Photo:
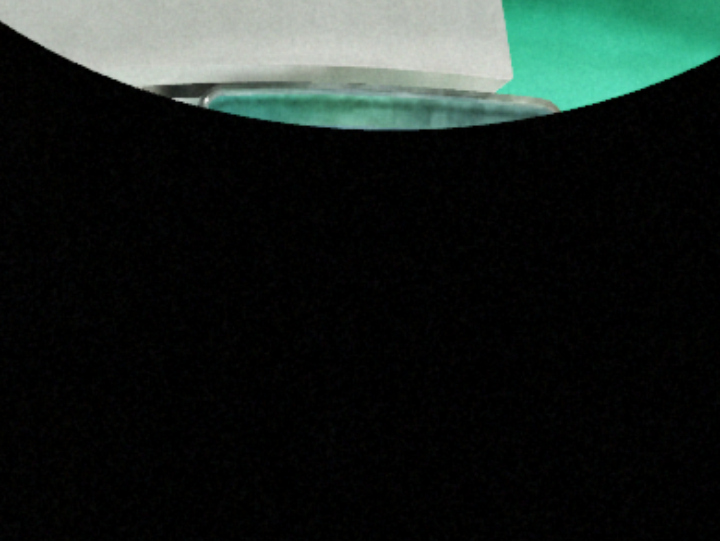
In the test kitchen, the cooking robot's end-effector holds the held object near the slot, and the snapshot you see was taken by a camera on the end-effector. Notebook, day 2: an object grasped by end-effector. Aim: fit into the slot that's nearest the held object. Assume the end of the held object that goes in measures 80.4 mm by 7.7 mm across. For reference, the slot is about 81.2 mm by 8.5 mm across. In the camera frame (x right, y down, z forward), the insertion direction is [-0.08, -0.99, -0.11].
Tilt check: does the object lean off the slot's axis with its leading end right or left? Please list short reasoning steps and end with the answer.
Leading end at [382, 89]
10 mm back along its center line: [381, 131]
If it were straight, that would be at [386, 131]
The difference has a component of 5.2 px left
At about 4.62 px/mm, that's 5.2 / 4.62 = 1.1 mm
Its tail end leans asin(1.1 / 10) = 6° that way, so its leading end points right
Final answer: Right

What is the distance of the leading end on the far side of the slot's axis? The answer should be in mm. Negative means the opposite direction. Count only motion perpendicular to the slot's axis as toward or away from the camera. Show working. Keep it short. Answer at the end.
Leading end at [382, 89], slot at [238, 89]
Gap along the axis ≈ 5.4 mm
Pushed straight in, it lands at [380, 68]
Its miss has a component of 10.7 px closer to the camera
Scale that way ≈ 1.75 px/mm
Offset = 10.7 / 1.75 = 6.1 mm
Final answer: -6.1

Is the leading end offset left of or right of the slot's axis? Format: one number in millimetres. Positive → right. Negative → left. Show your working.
Leading end at [382, 89], slot at [238, 89]
Gap along the axis ≈ 5.4 mm
Pushed straight in, it lands at [380, 68]
Its miss has a component of 144.0 px right
Scale that way ≈ 4.48 px/mm
Offset = 144.0 / 4.48 = 32.1 mm
Final answer: 32.1

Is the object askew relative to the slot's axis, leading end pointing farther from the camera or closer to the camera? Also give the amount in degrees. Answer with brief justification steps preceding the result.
If it were straight, the object would be seen about 67° from end-on
It's seen about 68° from end-on
Its tail end leans 68 - 67 = 1° farther from the camera, so its leading end points closer to the camera
Final answer: Closer, 1°

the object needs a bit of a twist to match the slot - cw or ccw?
cw

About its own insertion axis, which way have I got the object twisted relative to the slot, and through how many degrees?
Counterclockwise, through 16 degrees.

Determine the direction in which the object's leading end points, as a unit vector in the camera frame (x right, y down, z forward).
[0.04, -0.99, -0.13]

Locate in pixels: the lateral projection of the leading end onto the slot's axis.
[239, 110]
